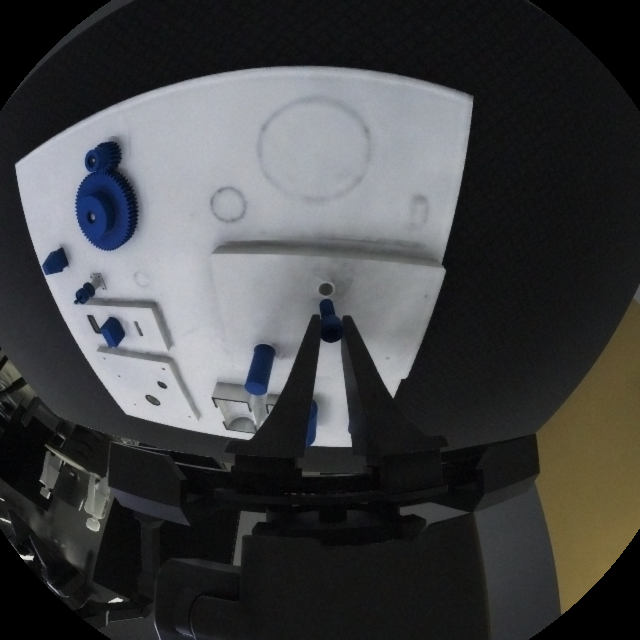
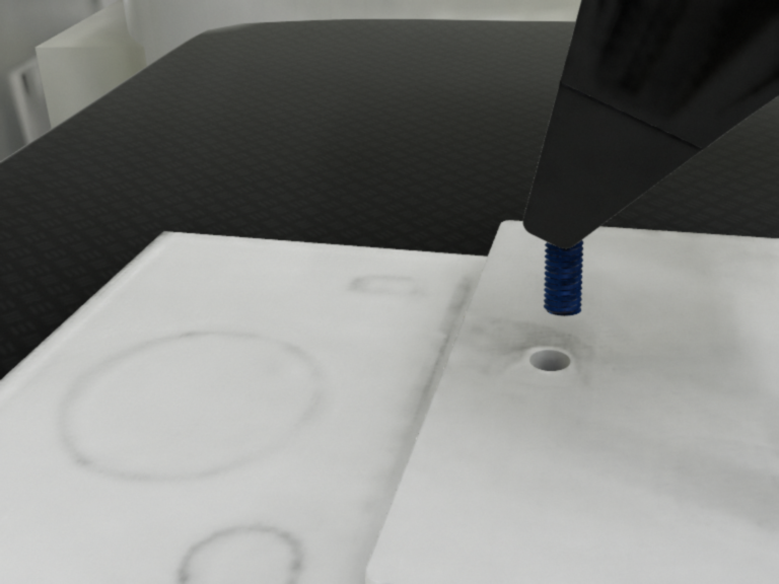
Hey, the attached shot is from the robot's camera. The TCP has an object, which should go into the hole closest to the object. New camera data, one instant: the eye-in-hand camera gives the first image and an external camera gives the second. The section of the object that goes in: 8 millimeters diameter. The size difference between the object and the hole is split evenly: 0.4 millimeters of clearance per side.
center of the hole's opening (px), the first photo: [326, 289]
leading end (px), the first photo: [326, 304]
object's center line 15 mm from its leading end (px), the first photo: [328, 318]
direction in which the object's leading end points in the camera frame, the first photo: [-0.09, -0.59, 0.80]
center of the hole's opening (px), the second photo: [549, 359]
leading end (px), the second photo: [562, 309]
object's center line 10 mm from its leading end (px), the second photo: [563, 265]
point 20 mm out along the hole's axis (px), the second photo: [553, 280]
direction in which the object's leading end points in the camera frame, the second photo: [0.04, 0.94, 0.35]
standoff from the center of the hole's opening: 12.9 mm
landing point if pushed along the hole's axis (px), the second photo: [559, 360]
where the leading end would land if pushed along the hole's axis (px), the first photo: [326, 292]
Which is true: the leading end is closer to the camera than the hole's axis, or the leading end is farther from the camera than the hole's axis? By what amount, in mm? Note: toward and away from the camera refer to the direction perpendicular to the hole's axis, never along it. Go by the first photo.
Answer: 2.2 mm farther
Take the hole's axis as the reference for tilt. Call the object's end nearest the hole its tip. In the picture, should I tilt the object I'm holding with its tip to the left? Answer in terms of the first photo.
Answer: No
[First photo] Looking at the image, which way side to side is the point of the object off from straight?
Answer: Left
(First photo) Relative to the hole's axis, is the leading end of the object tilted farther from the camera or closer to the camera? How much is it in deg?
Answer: 1° farther
